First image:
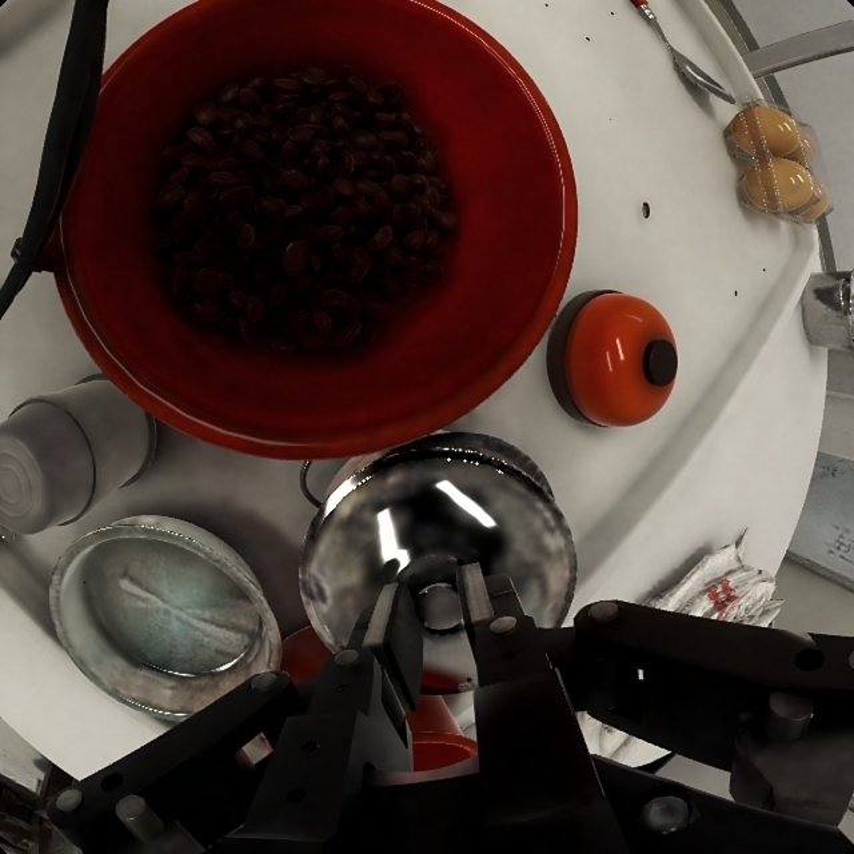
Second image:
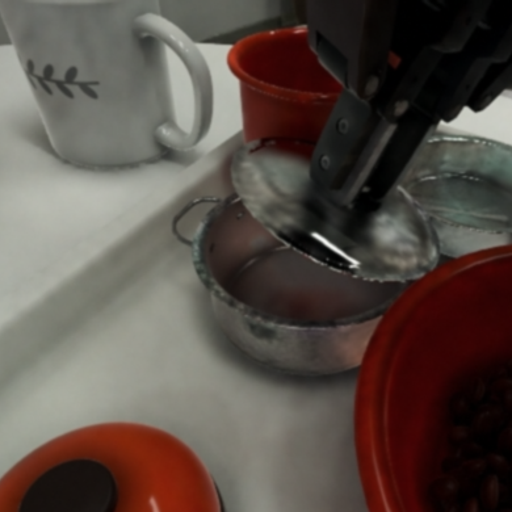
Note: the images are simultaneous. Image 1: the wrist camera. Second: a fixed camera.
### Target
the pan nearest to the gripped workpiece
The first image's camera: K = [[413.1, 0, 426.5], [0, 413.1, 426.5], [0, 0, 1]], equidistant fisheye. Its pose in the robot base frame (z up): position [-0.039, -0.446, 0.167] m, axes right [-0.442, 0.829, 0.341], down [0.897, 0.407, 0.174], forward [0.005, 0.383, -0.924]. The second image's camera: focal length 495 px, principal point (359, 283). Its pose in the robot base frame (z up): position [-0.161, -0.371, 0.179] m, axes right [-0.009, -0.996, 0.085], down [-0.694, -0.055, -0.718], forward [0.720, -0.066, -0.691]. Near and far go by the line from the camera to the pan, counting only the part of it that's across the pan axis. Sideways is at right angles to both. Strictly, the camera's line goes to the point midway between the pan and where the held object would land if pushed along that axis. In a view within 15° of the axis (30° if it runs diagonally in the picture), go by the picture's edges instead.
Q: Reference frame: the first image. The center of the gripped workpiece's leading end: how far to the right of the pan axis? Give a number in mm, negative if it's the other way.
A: -7.5
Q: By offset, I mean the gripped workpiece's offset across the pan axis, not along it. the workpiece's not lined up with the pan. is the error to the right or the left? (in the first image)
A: to the left
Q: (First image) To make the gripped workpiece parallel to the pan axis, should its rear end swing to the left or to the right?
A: right
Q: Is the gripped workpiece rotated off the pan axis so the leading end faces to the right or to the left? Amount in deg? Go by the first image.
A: right, 12.8°
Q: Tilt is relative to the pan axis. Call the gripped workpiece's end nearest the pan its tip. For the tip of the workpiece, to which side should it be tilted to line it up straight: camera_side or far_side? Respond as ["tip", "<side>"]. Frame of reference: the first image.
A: ["tip", "camera_side"]
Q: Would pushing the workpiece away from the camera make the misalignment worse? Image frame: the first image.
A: No
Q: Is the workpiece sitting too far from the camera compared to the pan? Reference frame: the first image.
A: No
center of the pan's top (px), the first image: (448, 564)
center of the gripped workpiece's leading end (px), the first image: (439, 588)
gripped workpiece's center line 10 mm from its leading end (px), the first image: (440, 603)
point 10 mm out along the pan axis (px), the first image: (459, 577)
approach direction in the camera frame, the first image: [-0.34, -0.17, 0.92]
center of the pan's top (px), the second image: (313, 240)
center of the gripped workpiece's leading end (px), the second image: (341, 203)
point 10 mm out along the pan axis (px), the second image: (313, 221)
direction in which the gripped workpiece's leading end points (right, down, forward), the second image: [-0.42, 0.70, 0.58]
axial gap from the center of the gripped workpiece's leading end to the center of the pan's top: 18.4 mm
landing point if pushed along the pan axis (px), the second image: (339, 238)
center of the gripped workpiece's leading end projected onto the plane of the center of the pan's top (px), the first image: (420, 562)
